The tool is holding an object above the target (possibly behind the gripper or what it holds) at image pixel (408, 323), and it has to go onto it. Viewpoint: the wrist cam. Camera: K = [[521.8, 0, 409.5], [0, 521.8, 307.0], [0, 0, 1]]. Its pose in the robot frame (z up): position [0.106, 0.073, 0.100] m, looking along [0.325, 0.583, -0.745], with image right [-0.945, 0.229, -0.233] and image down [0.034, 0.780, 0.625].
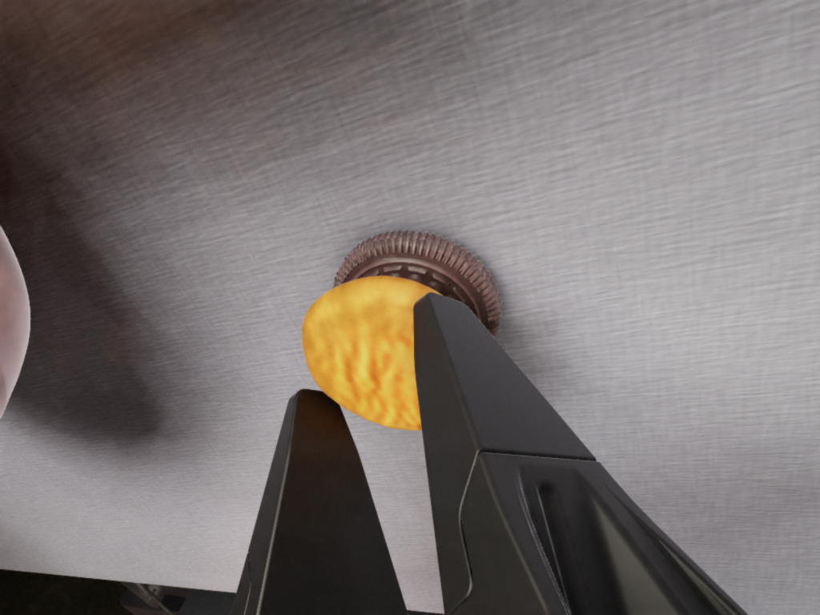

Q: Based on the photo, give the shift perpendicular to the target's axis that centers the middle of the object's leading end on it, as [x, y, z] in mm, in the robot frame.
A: [2.6, 4.4, 0.0]

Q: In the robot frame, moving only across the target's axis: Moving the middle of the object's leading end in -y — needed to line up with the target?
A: No

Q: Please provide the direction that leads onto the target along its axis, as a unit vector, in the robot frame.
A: [0.00, 0.00, -1.00]

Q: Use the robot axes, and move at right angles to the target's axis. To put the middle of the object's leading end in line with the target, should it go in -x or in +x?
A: +x

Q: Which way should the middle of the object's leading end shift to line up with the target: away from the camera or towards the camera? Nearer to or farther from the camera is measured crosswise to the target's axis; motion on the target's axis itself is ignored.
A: Away

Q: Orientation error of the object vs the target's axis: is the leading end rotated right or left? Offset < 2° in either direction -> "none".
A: none

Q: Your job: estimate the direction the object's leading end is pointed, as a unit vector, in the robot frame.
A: [-0.02, 0.00, -1.00]

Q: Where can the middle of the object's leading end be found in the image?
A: (399, 351)

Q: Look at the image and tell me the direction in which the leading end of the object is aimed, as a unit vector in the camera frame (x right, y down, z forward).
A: [0.26, -0.62, 0.74]

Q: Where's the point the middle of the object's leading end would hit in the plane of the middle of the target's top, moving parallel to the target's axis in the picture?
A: (414, 309)
